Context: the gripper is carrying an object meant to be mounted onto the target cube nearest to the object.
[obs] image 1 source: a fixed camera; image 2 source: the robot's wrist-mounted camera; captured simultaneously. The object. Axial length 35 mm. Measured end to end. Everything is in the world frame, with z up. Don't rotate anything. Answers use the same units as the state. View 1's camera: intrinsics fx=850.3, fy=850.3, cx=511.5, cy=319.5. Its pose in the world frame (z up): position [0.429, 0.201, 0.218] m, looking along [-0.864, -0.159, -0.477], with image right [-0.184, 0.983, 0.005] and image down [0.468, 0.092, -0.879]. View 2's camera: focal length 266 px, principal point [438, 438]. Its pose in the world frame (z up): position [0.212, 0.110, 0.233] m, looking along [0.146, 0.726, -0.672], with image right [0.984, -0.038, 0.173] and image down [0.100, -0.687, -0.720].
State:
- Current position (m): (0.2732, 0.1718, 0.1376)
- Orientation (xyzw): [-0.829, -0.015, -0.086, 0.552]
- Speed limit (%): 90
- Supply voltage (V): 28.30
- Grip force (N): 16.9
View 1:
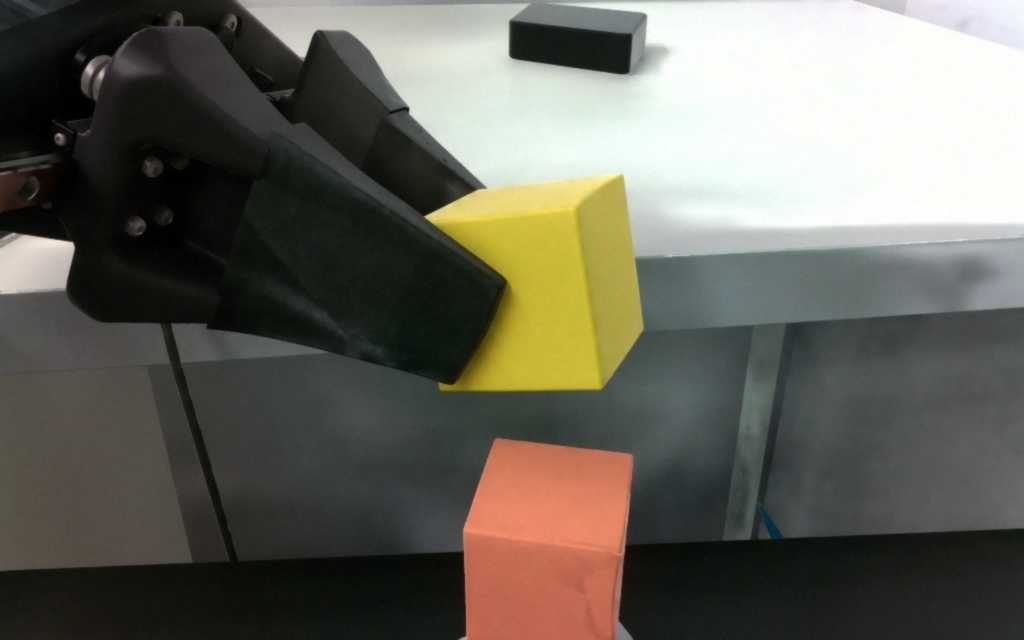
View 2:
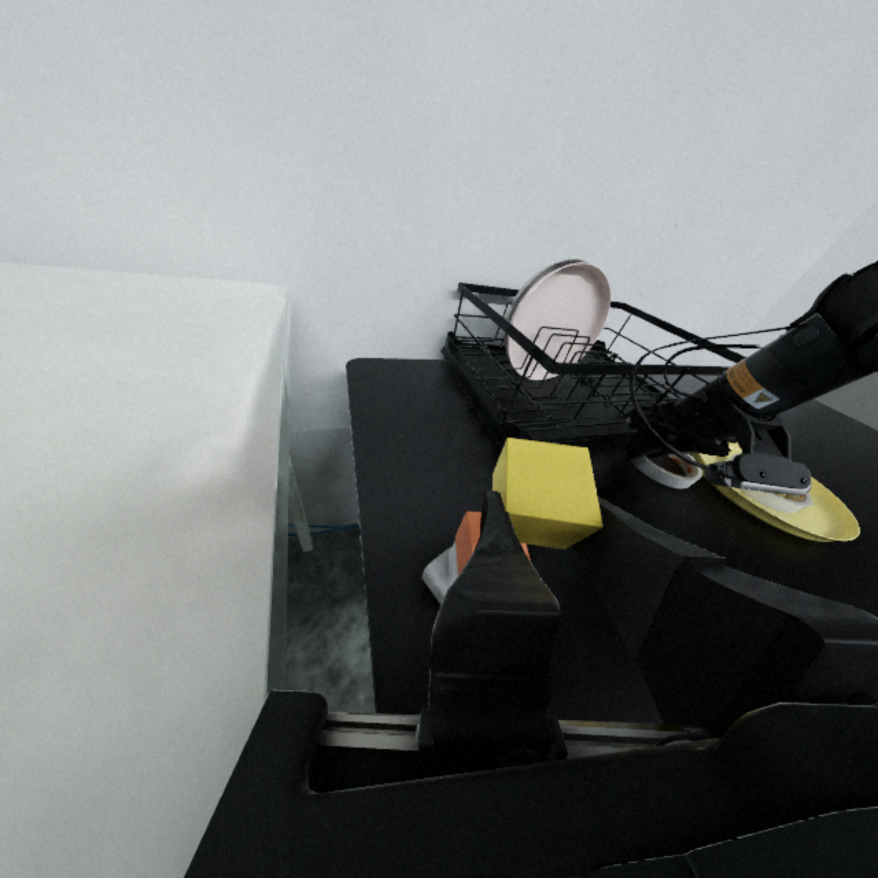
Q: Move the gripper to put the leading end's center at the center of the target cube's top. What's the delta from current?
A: (-0.0021, 0.0021, -0.0357)

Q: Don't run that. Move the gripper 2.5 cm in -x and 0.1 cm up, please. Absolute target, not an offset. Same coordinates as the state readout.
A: (0.2482, 0.1718, 0.1386)
